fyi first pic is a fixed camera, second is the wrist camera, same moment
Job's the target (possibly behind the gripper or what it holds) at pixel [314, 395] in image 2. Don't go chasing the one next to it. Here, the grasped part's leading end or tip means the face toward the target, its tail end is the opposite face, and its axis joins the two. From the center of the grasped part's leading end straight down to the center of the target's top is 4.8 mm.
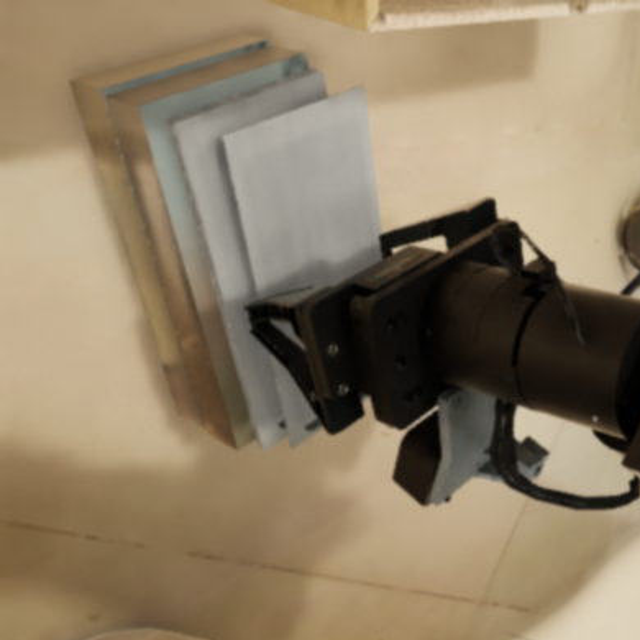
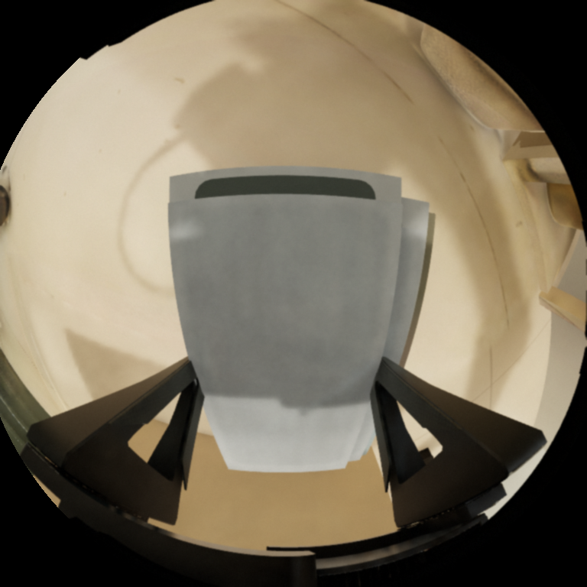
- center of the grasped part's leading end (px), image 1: [324, 277]
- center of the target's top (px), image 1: [293, 267]
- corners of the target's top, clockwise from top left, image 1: [175, 123], [325, 70], [377, 369], [264, 444]
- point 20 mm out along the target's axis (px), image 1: [320, 277]
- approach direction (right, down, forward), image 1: [-0.79, -0.32, 0.52]
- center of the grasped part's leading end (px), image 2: [285, 387]
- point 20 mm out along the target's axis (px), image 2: [318, 427]
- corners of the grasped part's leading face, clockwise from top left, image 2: [170, 176], [400, 177], [344, 467], [229, 468]
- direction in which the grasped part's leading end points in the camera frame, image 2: [-0.03, -0.32, 0.95]
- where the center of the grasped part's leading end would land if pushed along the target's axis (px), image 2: [285, 380]
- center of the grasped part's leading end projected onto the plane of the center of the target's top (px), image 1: [318, 275]
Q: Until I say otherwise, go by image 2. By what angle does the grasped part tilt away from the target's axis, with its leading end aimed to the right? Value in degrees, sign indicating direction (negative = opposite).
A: -1
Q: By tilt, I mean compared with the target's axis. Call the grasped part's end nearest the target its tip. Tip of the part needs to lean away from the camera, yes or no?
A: No
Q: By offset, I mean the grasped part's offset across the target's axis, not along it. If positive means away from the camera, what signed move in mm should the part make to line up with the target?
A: +11.7 mm
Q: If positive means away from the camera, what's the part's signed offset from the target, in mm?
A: -11.7 mm
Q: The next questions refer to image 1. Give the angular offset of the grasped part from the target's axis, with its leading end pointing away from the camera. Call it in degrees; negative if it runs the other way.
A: -1
